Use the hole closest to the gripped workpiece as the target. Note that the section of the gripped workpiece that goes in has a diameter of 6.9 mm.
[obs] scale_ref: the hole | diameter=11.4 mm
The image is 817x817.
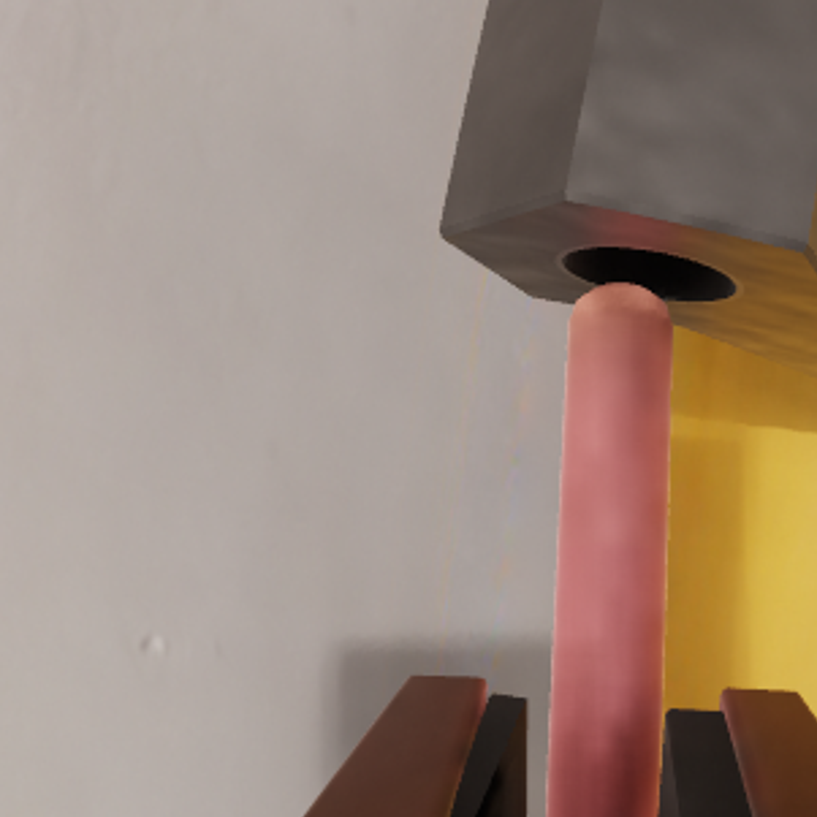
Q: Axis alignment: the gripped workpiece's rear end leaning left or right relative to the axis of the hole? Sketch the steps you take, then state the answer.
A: Leading end at x=621, y=290
30 mm back along its center line: x=605, y=744
If it were straight, that would be at x=545, y=735
The difference has a component of 58.9 px right
At about 15.69 px/mm, that's 58.9 / 15.69 = 3.8 mm
Its rear end leans asin(3.8 / 30) = 7° that way, so its leading end points left
So: Right

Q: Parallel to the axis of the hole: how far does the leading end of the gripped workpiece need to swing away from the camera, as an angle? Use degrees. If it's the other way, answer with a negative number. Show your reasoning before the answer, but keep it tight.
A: If it were straight, the gripped workpiece would be seen about 75° from end-on
It's seen about 66° from end-on
Its rear end leans 75 - 66 = 9° toward the camera, so its leading end points away from the camera
So: -9
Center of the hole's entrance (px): x=649, y=275
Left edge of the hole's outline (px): x=562, y=261
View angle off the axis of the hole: 74°
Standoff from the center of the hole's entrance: 1.4 mm
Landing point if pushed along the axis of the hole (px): x=625, y=271
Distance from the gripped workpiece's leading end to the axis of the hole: 1.6 mm
